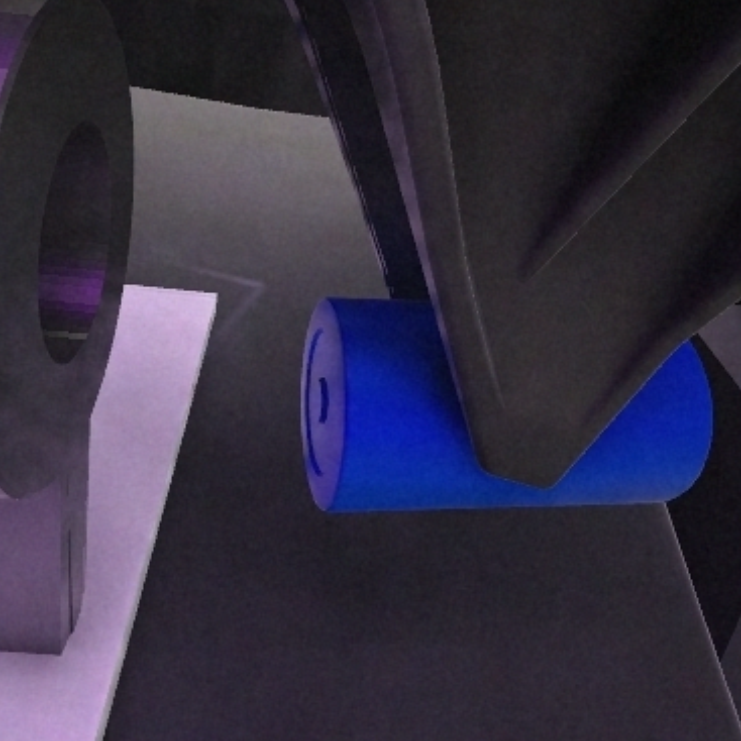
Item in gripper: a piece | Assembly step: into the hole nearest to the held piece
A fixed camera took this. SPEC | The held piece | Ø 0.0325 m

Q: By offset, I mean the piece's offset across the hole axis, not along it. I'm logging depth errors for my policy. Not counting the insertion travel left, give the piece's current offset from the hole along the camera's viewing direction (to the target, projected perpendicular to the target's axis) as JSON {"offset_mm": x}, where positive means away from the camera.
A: {"offset_mm": 11.7}
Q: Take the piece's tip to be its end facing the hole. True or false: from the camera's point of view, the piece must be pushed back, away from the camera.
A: False
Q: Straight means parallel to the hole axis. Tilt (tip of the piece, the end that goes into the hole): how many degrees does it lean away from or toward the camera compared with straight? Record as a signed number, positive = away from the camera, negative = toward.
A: -8°
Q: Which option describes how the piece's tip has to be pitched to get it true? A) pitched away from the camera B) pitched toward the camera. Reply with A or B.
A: A
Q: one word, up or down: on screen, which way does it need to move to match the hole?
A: up
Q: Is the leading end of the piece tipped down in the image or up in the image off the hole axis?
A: Down
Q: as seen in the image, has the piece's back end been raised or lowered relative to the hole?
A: it's been raised.
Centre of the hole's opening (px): (80, 242)
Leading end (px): (316, 401)
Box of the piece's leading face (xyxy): [297, 297, 342, 512]
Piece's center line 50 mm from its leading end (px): (601, 402)
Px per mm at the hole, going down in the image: 7.0
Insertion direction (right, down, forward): [-0.99, -0.10, -0.05]
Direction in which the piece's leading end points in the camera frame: [-0.98, -0.05, -0.19]
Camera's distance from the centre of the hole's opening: 10.2 cm
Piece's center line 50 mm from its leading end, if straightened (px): (624, 429)
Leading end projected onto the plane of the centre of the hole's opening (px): (82, 379)
